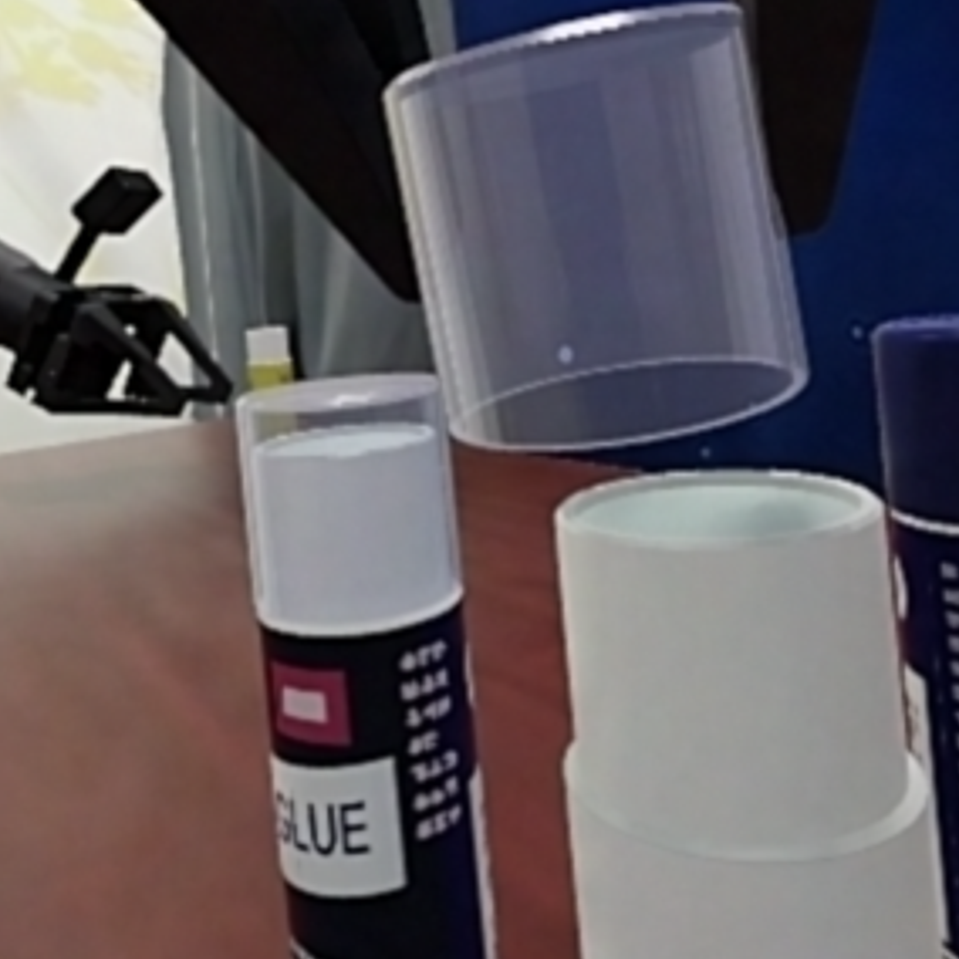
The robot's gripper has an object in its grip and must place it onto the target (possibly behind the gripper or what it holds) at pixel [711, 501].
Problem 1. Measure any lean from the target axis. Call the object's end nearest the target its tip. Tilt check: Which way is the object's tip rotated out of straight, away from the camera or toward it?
The tip is rotated 5° away from the camera.
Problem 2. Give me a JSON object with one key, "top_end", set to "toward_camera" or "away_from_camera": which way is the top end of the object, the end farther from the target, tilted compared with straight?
{"top_end": "toward_camera"}
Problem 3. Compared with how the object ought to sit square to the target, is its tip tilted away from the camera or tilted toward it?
Away from the camera
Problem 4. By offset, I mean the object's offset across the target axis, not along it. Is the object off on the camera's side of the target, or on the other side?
the camera's side
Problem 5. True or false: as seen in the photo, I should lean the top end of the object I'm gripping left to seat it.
False
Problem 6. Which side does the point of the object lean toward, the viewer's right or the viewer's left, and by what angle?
The viewer's right, 4°
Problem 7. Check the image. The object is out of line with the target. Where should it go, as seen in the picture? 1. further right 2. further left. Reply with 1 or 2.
1
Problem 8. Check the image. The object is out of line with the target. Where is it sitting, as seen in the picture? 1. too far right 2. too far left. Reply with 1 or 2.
2
